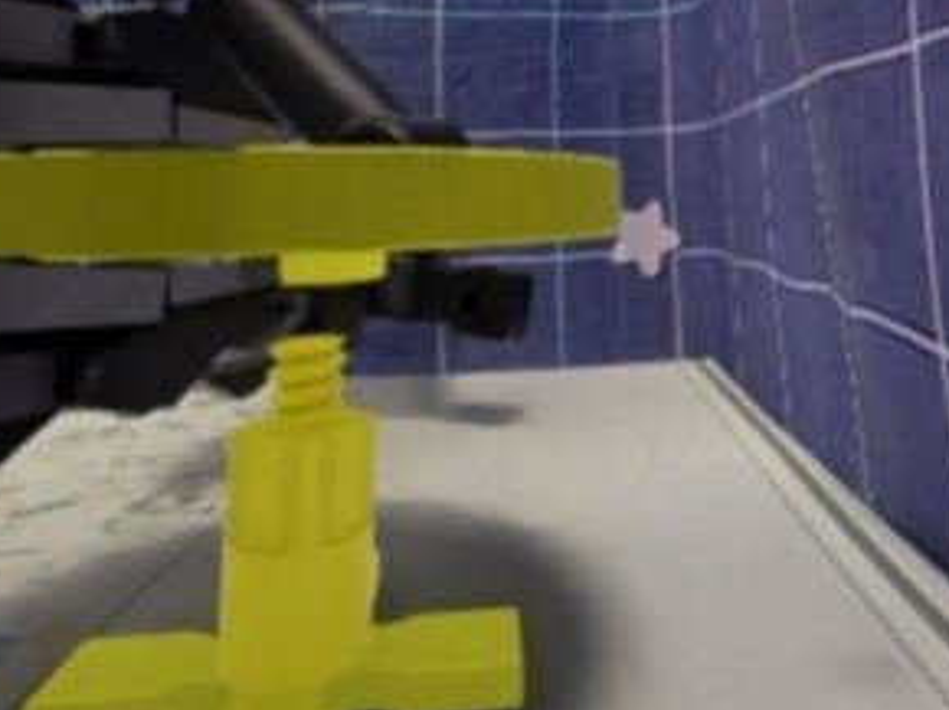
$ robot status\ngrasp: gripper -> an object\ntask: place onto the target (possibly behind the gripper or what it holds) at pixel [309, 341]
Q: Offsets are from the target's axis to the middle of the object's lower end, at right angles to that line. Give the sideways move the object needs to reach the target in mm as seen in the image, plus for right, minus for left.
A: -1.7 mm
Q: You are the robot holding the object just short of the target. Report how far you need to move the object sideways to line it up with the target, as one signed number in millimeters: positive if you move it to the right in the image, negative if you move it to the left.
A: -1.7 mm
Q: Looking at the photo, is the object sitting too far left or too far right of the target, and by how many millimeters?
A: Too far right, 1.7 mm
